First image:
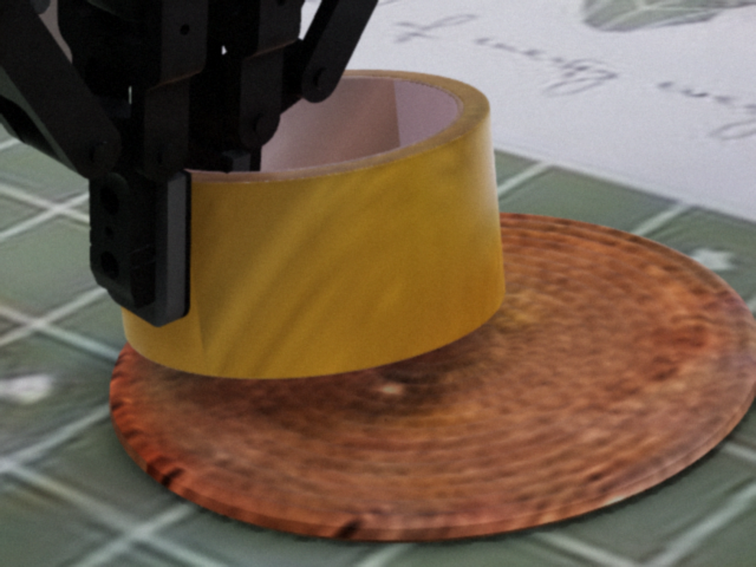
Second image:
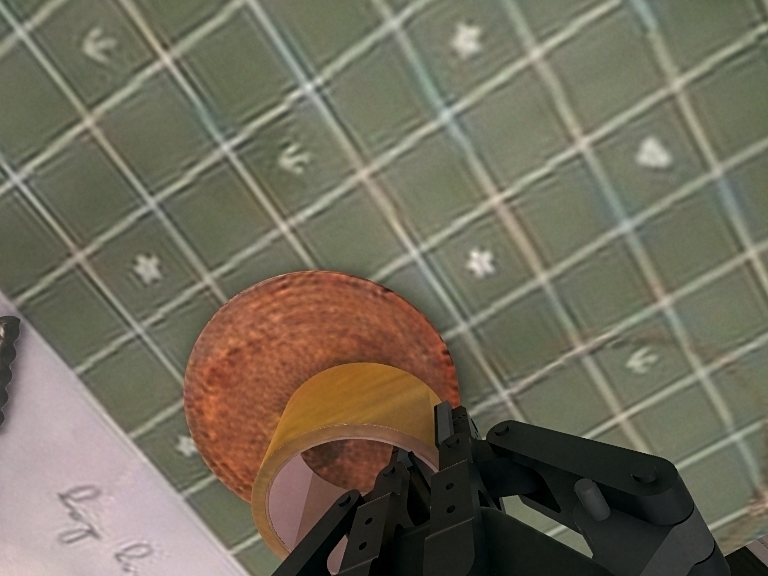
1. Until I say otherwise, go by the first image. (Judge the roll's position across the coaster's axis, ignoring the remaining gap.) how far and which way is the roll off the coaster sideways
27 mm left
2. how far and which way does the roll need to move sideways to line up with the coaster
27 mm right
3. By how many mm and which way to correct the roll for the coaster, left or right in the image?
27 mm right
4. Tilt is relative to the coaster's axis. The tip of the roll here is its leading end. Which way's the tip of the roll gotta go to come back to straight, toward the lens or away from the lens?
Away
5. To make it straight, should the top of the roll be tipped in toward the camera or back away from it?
It should be tipped 7.0 degrees in toward the camera.
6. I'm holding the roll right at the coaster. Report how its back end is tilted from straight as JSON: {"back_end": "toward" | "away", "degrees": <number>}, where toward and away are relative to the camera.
{"back_end": "away", "degrees": 7.0}
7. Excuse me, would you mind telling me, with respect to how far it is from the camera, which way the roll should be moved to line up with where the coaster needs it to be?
Nearer the camera
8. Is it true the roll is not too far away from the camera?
No
